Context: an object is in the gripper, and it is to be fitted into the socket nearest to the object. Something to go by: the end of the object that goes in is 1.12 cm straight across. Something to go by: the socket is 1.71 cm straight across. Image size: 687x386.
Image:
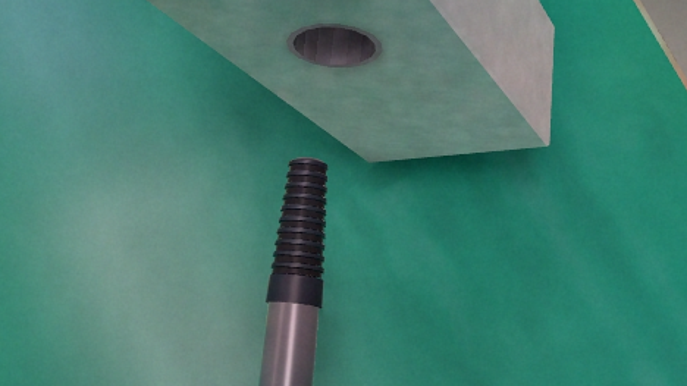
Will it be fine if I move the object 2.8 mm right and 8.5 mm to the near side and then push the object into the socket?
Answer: Not yet. Swing the object's back end 5° to the near side, pivoting on its leading end. Then make that move, and guide it straight in.
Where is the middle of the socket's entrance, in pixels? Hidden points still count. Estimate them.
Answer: (334, 46)
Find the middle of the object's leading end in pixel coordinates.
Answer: (308, 160)
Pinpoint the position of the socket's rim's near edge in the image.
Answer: (336, 27)
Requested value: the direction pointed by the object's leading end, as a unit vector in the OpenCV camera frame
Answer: [0.11, -0.98, 0.14]
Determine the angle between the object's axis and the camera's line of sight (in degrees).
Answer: 76°
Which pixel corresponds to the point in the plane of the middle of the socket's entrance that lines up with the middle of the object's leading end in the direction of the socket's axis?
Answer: (319, 63)
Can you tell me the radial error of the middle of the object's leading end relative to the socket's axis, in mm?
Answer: 9.0 mm
